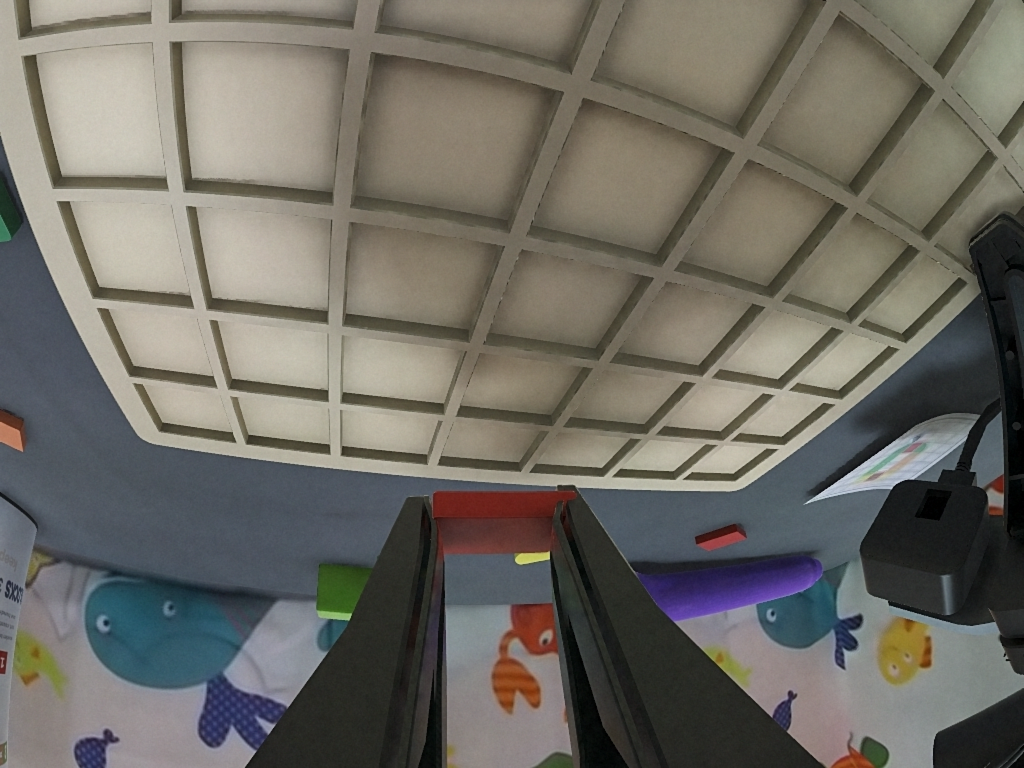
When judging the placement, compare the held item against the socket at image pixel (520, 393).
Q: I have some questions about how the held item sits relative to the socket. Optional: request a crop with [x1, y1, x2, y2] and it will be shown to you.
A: [280, 300, 700, 720]
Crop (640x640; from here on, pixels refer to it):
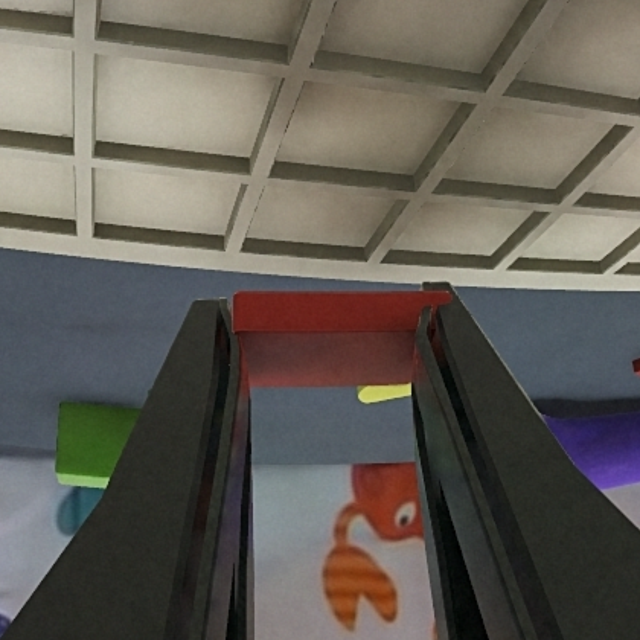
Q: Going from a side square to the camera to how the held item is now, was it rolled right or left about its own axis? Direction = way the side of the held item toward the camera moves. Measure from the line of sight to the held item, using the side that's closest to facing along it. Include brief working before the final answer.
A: Across its leading end, its midline runs from (231, 325) to (427, 324)
Square to the camera, that would run from (232, 330) to (429, 320)
So it's rolled about 8° right
Final answer: right
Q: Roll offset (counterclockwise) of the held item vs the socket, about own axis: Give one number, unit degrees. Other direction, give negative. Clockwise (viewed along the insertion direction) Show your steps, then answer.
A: Across its leading end, its midline runs from (231, 325) to (427, 324)
Matched to the socket, that would run from (232, 321) to (423, 328)
So it's rolled about 8° counterclockwise
Final answer: +8
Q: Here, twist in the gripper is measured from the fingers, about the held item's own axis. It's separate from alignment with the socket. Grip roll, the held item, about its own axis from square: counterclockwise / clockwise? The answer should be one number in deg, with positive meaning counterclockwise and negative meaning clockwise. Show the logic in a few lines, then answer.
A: Across its leading end, its midline runs from (231, 325) to (427, 324)
Square in the fingers, that would run from (232, 329) to (429, 320)
So it's rolled about 7° clockwise
Final answer: -7
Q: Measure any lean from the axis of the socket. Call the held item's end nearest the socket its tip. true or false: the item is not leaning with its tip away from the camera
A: true
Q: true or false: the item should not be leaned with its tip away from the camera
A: false
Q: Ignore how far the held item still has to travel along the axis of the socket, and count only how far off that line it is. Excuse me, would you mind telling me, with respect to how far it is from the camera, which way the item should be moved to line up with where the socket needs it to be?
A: Farther from the camera
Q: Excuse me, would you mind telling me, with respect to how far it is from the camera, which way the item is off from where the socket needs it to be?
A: Too near the camera
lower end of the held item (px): (331, 326)
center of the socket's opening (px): (366, 142)
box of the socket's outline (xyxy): [268, 81, 476, 191]
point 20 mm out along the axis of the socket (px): (376, 256)
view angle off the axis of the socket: 57°
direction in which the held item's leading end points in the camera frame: [-0.06, -0.83, 0.55]
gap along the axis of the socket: 33.7 mm
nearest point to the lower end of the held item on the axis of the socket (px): (383, 345)
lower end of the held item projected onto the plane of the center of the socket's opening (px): (320, 111)
